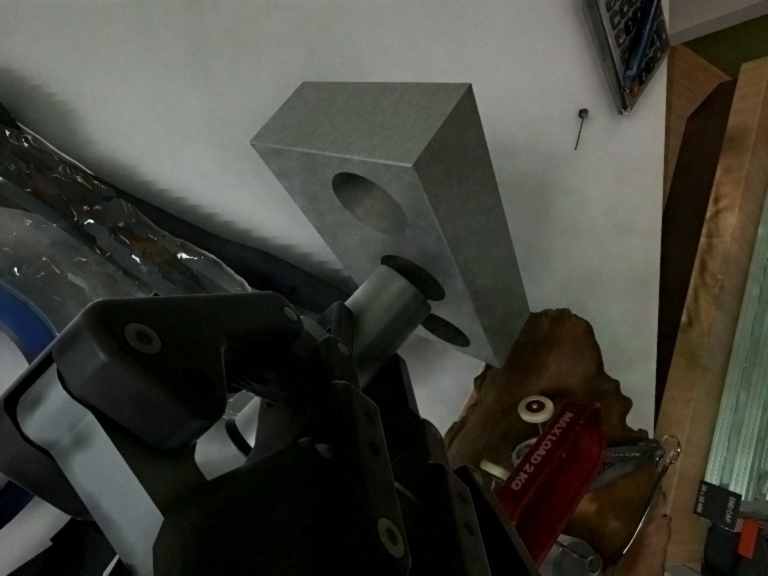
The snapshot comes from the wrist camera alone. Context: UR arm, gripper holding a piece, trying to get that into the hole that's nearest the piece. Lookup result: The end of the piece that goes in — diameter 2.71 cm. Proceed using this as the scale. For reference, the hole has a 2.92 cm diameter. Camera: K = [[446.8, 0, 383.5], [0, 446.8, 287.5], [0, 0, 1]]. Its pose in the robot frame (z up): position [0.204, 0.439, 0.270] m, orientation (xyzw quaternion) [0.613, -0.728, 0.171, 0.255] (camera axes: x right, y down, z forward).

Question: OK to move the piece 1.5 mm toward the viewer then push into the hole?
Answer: No. Tilt the piece's back end 9 degrees to the right and 10 degrees toward the viewer, pivoting on its leading end. Then make that move, and slide it straight in.
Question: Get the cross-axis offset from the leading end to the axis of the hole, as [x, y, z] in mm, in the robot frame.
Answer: [0.6, 0.6, 1.3]
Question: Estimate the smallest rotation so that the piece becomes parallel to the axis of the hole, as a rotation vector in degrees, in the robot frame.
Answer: [10, 9, 3]
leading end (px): (406, 287)
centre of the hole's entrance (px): (412, 278)
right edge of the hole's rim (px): (443, 298)
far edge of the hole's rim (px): (405, 289)
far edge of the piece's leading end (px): (404, 292)
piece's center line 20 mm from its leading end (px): (372, 325)
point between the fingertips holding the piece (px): (352, 348)
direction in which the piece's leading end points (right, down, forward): [0.67, -0.73, 0.14]
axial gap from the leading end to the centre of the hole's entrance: 3.8 mm
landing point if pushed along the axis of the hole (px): (411, 279)
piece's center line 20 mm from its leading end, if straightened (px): (379, 329)
